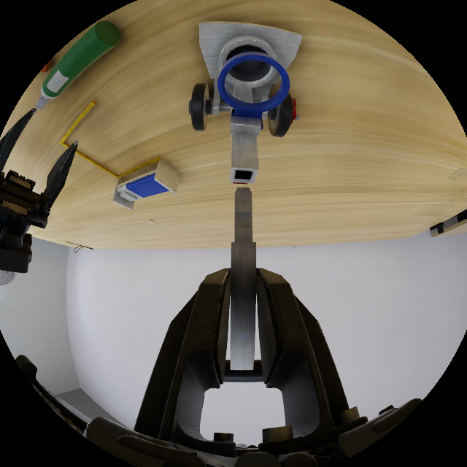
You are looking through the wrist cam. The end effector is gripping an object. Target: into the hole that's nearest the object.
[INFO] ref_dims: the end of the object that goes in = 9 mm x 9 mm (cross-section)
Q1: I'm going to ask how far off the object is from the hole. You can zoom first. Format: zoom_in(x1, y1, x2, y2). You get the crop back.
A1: zoom_in(190, 160, 290, 260)
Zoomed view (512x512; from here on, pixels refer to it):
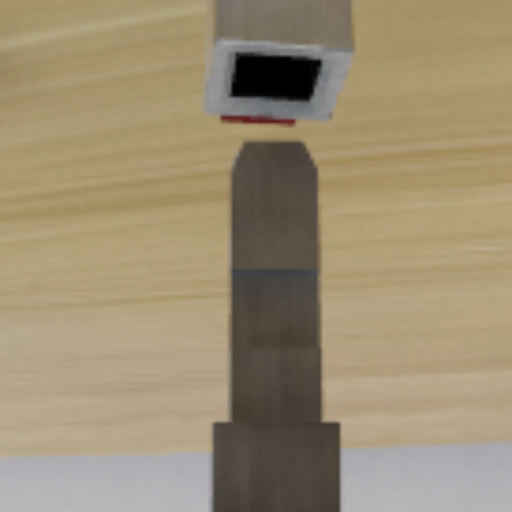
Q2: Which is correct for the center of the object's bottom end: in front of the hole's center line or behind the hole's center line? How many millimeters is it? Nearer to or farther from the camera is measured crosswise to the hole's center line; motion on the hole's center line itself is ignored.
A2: Behind, 1.8 mm
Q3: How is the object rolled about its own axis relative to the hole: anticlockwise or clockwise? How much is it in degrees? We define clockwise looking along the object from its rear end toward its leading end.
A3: Anticlockwise, 7°
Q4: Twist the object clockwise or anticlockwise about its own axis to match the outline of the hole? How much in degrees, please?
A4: Clockwise, 7°
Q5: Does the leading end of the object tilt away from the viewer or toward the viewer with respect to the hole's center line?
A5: Toward
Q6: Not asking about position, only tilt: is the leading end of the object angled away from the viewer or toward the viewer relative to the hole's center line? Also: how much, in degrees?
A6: Toward, 3°
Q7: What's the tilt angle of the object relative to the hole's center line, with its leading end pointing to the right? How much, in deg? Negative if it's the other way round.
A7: 0
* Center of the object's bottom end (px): (273, 151)
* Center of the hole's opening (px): (275, 84)
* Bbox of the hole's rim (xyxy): [225, 55, 329, 111]
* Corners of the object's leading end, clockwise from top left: (238, 136), (308, 136), (304, 165), (240, 165)
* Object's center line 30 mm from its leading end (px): (274, 427)
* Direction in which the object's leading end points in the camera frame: [0.01, -0.98, 0.20]
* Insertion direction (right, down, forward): [0.02, -0.97, 0.25]
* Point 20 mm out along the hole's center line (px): (276, 249)
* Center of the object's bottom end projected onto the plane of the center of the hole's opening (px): (272, 92)
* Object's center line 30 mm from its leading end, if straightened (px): (273, 424)
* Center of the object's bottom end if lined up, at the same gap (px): (276, 143)
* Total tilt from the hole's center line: 3°
